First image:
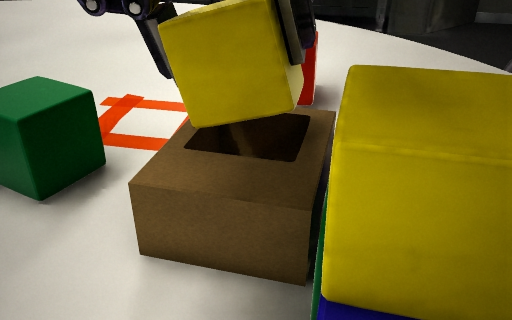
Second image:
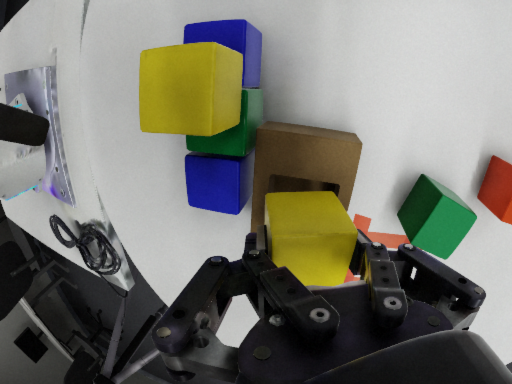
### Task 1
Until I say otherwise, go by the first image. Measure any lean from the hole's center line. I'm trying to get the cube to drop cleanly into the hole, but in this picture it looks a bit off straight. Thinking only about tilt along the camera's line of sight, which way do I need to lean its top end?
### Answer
Toward the camera
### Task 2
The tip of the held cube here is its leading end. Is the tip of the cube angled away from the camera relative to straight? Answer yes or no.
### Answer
no
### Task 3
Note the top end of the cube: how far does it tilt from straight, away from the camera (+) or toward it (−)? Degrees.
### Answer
6.4°
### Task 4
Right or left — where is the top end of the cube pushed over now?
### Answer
It is pushed over to the left.
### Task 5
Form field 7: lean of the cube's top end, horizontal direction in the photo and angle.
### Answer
Left, 14.5°
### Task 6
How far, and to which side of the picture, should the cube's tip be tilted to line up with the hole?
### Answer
14.5° to the left
